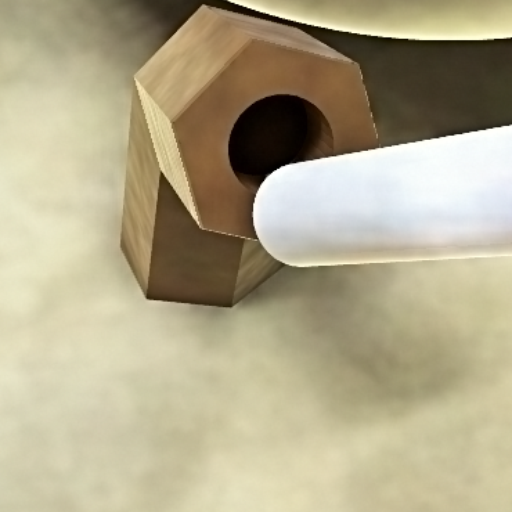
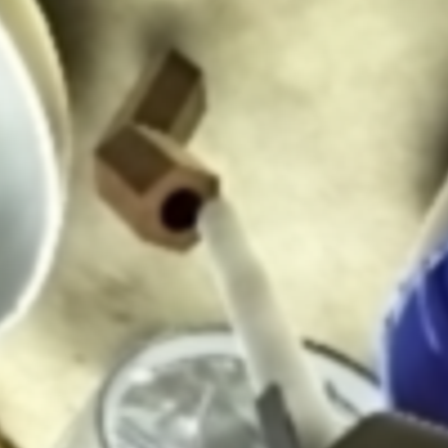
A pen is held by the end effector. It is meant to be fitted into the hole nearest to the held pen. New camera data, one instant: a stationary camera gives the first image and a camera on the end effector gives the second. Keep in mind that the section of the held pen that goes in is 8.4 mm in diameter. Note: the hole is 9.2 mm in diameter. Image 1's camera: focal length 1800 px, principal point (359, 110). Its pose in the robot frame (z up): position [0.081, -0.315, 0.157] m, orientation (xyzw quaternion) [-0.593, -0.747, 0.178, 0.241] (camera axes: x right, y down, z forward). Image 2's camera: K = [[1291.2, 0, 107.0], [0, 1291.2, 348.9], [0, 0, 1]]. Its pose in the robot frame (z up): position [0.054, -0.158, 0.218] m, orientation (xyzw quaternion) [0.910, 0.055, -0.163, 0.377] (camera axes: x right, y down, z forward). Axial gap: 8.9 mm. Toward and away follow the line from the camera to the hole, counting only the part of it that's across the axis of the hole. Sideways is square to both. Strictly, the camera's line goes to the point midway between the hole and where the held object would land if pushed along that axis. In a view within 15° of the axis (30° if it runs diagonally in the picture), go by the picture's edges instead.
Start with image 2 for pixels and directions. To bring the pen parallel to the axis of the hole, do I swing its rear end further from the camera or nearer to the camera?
further

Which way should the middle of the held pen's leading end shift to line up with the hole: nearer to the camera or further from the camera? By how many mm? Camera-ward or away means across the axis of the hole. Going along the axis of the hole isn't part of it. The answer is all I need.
nearer, 2 mm
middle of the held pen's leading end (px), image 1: (297, 215)
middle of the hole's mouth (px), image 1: (281, 147)
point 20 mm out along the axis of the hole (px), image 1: (333, 196)
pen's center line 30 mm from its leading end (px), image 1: (484, 193)
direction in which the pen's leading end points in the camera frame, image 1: [-0.45, 0.10, 0.89]
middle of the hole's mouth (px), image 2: (181, 210)
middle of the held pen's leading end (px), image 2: (218, 219)
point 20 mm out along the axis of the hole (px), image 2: (224, 249)
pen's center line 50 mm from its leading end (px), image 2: (254, 307)
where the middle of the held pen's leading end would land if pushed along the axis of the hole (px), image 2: (199, 203)
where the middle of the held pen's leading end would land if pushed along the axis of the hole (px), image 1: (276, 192)

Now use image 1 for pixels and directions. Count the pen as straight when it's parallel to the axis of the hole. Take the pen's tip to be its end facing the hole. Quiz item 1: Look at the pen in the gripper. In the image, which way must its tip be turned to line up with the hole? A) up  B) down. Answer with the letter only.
A

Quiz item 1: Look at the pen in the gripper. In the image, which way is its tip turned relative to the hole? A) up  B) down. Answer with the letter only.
B
